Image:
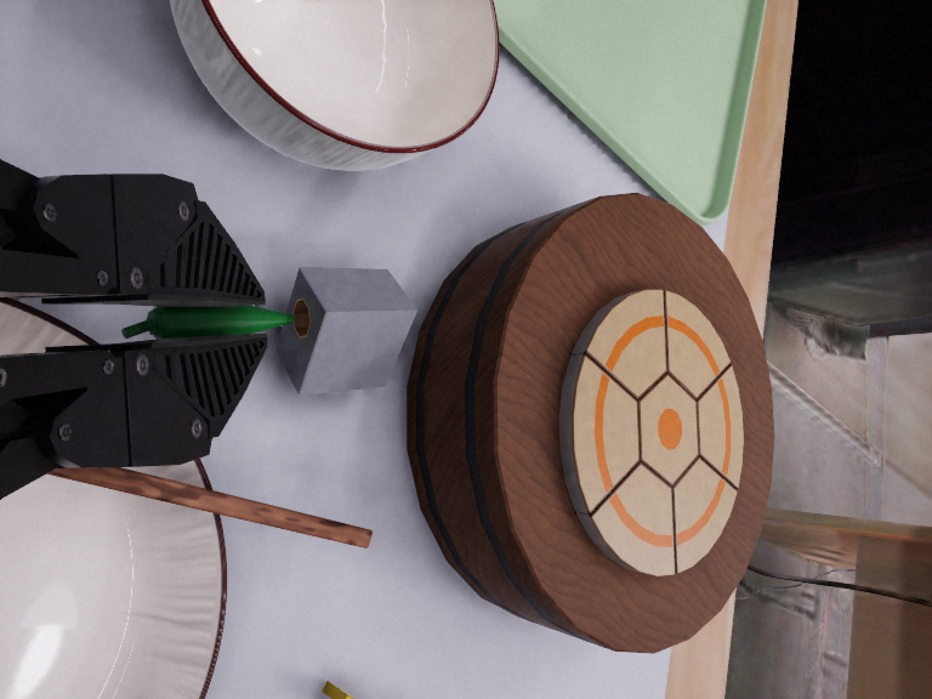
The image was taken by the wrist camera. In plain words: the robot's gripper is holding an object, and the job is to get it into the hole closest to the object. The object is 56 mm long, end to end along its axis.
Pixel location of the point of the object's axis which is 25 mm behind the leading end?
(225, 320)
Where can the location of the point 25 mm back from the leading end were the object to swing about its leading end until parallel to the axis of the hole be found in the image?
(220, 320)
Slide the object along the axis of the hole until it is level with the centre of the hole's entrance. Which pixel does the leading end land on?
(302, 318)
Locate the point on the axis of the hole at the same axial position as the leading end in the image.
(291, 318)
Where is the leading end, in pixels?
(292, 318)
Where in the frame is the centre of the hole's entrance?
(301, 318)
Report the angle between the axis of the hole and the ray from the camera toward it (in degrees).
66°
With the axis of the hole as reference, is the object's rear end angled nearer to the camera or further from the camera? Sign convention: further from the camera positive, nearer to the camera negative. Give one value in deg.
-8
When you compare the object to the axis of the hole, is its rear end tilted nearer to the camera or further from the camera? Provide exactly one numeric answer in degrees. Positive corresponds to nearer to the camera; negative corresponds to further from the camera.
8
